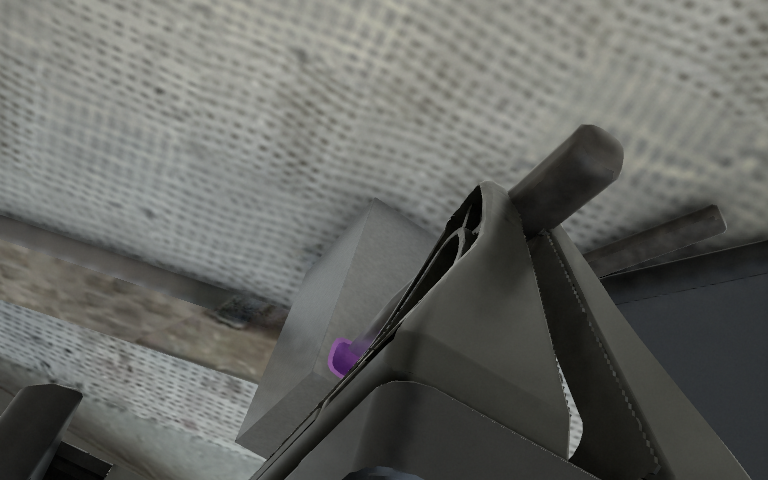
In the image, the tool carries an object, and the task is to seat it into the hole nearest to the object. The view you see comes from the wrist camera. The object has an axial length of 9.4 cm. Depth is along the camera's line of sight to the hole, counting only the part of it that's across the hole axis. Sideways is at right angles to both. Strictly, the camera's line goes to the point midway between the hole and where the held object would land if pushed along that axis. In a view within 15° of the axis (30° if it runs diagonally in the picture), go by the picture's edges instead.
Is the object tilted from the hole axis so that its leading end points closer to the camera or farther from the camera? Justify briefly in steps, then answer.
If it were straight, the object would be seen about 43° from end-on
It's seen about 31° from end-on
Its back end leans 43 - 31 = 12° closer to the camera, so its leading end points farther from the camera
Answer: farther
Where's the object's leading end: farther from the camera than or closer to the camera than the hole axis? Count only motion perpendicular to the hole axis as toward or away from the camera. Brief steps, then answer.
Leading end at (360, 353), hole at (350, 362)
Gap along the axis ≈ 2.6 mm
Pushed straight in, it lands at (354, 357)
Its miss has a component of 5.8 px farther from the camera
Scale that way ≈ 2.95 px/mm
Offset = 5.8 / 2.95 = 2.0 mm
Answer: farther
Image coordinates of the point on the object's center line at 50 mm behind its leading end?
(459, 268)
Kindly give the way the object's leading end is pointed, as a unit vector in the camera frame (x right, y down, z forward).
[-0.43, 0.46, 0.78]
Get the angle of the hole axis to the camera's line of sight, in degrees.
42 degrees
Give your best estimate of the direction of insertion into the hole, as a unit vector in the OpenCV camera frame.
[-0.54, 0.55, 0.64]
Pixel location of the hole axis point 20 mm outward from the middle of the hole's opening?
(393, 324)
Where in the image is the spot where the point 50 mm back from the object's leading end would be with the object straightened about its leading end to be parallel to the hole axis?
(483, 245)
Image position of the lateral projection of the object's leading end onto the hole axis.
(356, 357)
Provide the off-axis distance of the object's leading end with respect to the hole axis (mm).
2.0 mm
